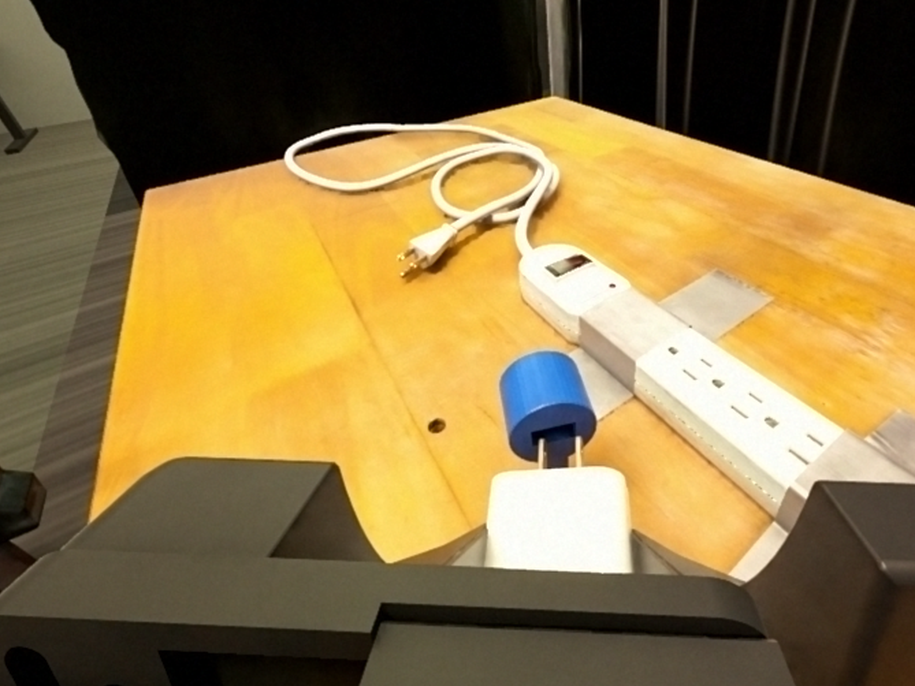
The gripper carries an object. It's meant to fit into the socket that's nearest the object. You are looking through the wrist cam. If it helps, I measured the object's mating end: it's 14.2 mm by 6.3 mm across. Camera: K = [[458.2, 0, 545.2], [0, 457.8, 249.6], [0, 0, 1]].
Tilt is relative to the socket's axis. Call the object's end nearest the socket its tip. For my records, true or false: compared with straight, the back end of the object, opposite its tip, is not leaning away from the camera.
False

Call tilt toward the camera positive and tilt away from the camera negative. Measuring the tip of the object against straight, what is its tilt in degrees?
+7°

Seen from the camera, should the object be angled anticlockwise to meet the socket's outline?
No

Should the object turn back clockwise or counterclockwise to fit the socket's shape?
clockwise

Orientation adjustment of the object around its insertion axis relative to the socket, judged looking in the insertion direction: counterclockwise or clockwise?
clockwise

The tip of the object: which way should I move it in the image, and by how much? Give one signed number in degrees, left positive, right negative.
16°

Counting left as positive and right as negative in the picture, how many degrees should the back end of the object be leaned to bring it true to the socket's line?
-16°

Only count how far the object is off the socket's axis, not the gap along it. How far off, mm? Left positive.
-2.0 mm

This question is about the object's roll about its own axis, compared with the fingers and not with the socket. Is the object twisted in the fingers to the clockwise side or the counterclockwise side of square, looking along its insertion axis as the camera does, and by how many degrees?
the counterclockwise side, 13 degrees

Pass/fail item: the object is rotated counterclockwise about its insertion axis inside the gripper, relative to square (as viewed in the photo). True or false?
True

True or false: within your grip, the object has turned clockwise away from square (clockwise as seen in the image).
False
